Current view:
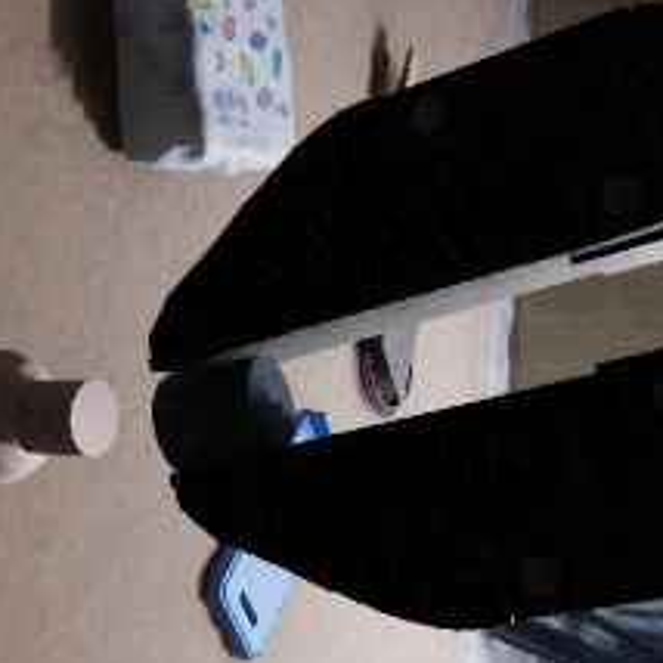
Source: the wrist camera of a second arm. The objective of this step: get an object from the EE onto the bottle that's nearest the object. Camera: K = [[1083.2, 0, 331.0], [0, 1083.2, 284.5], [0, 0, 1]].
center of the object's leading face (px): [179, 425]
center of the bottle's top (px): [95, 417]
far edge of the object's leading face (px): [207, 426]
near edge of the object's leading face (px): [149, 425]
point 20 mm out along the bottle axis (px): [209, 419]
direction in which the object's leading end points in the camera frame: [-0.89, 0.26, 0.37]
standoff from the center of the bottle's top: 16.2 mm
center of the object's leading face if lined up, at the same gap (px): [186, 419]
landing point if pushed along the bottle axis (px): [87, 424]

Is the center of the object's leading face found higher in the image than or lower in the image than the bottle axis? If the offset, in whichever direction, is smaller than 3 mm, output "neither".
neither

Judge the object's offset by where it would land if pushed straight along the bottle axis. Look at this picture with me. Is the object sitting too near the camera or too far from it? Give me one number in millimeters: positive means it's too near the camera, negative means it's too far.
+1.7 mm

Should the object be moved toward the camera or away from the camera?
away from the camera

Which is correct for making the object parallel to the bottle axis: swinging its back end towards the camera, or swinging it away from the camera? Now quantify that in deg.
towards, 1°

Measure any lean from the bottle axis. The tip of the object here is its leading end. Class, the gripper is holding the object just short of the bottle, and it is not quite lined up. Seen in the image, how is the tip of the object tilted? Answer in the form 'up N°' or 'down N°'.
down 13°

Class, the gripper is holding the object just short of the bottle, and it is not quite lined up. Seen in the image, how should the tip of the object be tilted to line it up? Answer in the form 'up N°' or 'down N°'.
up 13°
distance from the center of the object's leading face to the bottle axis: 2.0 mm
